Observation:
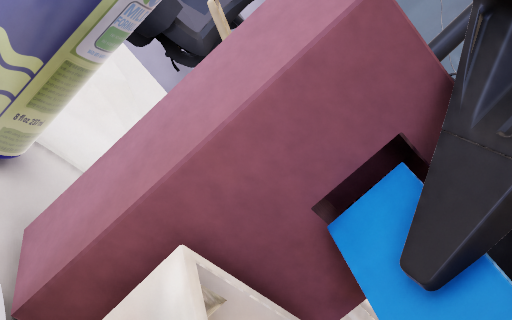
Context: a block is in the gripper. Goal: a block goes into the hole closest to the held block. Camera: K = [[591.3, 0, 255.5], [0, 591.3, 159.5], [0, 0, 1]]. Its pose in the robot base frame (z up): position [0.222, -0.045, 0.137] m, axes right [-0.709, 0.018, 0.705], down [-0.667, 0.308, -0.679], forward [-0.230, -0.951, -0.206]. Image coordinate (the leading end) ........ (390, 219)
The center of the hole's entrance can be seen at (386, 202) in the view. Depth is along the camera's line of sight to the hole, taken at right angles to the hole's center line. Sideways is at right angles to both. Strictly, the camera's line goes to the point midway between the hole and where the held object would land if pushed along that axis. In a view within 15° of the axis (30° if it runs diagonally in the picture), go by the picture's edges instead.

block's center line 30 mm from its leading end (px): (439, 287)
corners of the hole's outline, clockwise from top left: (310, 208), (401, 131), (457, 196), (372, 264)
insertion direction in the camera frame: [-0.23, -0.50, 0.84]
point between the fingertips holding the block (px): (439, 311)
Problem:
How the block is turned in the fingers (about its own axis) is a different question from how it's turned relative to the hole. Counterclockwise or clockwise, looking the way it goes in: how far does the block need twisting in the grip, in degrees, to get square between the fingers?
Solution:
clockwise, 6.2 degrees
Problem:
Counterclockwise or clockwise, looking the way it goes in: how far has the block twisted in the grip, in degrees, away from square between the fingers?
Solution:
counterclockwise, 6.2 degrees
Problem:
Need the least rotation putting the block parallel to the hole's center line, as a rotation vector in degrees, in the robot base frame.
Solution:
[0, 0, 0]
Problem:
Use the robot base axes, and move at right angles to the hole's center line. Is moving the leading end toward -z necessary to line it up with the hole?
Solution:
no
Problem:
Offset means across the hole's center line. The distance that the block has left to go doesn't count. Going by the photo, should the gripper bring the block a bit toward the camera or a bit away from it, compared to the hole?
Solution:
A bit toward the camera, 4.1 mm.
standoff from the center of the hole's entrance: 2.7 mm
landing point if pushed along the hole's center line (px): (386, 214)
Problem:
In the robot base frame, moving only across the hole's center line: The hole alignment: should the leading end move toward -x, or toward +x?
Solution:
+x
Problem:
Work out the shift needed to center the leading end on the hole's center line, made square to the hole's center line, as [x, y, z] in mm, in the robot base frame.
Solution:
[3.6, 1.1, 2.7]
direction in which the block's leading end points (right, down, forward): [-0.23, -0.50, 0.84]
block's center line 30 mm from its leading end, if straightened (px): (439, 287)
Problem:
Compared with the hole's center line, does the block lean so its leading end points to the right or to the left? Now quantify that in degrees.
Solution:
0.0°
